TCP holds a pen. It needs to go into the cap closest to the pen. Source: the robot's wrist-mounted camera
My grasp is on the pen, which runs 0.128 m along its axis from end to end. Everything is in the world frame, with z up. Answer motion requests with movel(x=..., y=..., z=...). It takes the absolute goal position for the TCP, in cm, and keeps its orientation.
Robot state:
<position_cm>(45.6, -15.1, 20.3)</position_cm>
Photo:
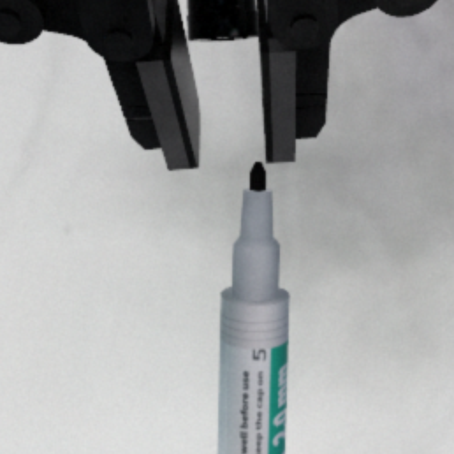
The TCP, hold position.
movel(x=45.6, y=-15.1, z=20.3)
